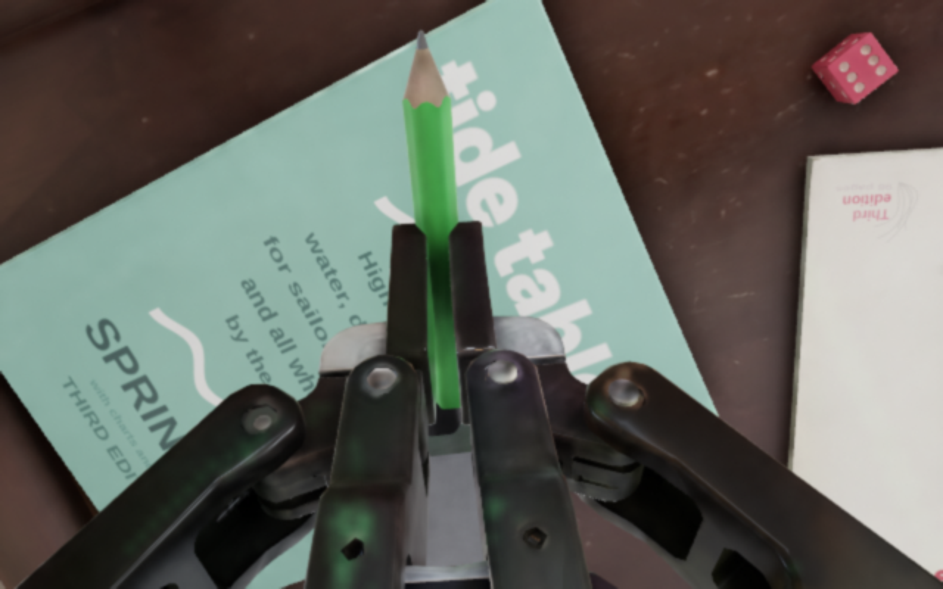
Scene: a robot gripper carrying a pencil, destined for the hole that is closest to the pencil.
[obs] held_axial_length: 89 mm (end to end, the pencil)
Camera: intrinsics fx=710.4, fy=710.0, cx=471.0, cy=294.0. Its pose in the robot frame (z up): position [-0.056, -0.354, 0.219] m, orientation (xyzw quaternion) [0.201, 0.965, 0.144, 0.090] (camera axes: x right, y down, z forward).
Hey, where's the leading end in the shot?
[451, 397]

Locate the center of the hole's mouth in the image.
[441, 417]

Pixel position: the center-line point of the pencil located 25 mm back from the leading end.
[444, 319]

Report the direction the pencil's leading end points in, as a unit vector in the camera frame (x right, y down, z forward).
[0.04, 0.80, 0.60]

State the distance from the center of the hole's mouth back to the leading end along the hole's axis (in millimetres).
4.4

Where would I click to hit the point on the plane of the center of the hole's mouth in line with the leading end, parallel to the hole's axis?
[453, 409]

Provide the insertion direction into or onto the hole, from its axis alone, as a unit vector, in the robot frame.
[0.31, 0.88, -0.35]

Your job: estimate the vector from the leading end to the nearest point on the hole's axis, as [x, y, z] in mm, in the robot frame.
[3.1, -0.1, 2.4]

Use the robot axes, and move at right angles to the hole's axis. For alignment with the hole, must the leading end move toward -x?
No

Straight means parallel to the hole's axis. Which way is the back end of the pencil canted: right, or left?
It's canted right.

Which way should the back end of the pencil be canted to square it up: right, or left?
It should be canted left.

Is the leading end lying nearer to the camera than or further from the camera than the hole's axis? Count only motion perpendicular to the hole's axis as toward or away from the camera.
Further

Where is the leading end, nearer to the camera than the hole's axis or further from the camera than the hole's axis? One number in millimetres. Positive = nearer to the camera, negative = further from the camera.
-1.7

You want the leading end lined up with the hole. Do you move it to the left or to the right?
Left

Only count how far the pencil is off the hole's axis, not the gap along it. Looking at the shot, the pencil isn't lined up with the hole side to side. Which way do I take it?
Left
